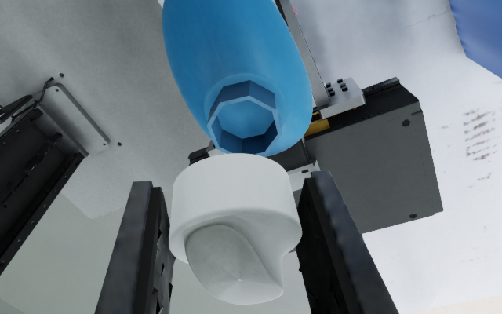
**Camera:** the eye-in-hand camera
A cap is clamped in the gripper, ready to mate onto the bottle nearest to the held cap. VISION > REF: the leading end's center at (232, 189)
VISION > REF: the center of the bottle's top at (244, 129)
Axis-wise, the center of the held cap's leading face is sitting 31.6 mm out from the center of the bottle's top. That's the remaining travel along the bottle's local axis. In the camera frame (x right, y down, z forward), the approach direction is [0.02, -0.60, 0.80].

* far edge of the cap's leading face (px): (228, 217)
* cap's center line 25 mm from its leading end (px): (240, 283)
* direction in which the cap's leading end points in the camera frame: [-0.11, -0.78, 0.62]
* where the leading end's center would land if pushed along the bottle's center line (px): (237, 128)
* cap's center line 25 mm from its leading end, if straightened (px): (224, 270)
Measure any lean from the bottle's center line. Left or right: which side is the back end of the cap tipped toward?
Right
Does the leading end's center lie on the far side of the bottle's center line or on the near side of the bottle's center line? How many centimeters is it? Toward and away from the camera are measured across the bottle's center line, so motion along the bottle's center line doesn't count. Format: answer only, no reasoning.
0.0 cm
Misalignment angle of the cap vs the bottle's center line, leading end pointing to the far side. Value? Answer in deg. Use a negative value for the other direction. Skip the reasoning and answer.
-15
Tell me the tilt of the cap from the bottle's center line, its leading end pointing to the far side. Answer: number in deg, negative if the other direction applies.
-15
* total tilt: 17 degrees
